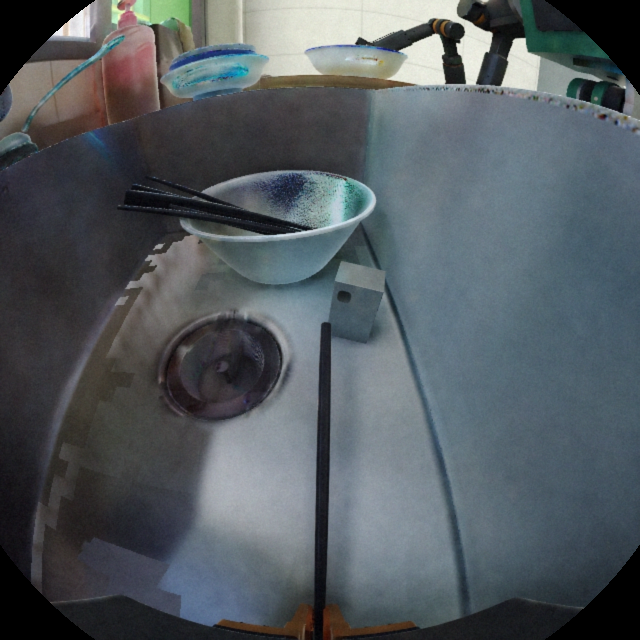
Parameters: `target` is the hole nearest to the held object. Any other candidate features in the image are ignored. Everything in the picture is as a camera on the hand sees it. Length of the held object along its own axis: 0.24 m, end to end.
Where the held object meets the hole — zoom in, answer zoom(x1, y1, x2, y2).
zoom(250, 280, 350, 380)
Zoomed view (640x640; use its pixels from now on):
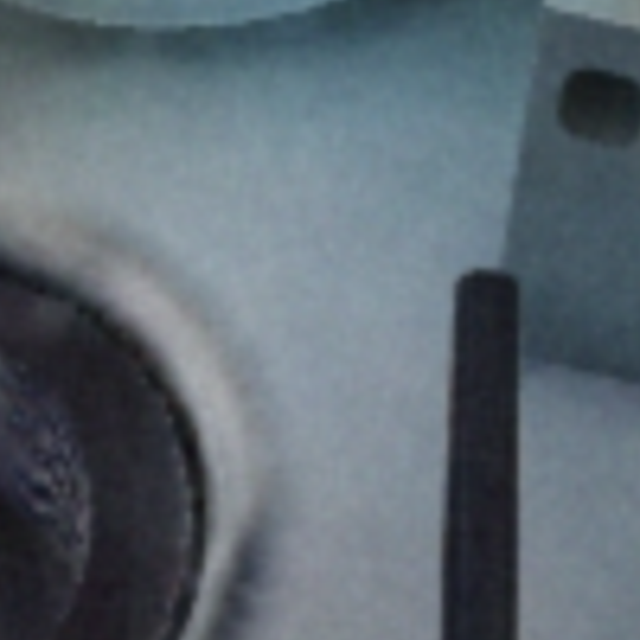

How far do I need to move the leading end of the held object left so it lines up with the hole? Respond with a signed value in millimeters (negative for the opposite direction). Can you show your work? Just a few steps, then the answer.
Leading end at [486, 286], hole at [602, 107]
Gap along the axis ≈ 27.3 mm
Pushed straight in, it lands at [536, 123]
Its miss has a component of 59.2 px left
Scale that way ≈ 8.54 px/mm
Offset = 59.2 / 8.54 = 6.9 mm
Final answer: -6.9

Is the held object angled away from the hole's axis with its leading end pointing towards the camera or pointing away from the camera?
towards

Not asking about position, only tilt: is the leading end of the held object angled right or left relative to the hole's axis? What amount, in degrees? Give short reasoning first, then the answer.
Leading end at [486, 286]
30 mm back along its center line: [482, 536]
If it were straight, that would be at [417, 507]
The difference has a component of 70.8 px right
At about 10.35 px/mm, that's 70.8 / 10.35 = 6.8 mm
Its rear end leans asin(6.8 / 30) = 13° that way, so its leading end points left
Final answer: left, 13°

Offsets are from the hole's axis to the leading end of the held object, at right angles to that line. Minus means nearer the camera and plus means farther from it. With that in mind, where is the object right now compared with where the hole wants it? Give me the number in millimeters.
+5.2 mm

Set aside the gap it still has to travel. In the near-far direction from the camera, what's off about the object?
It's too far from the camera.

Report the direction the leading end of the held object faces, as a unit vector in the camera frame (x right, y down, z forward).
[0.02, -0.80, 0.60]
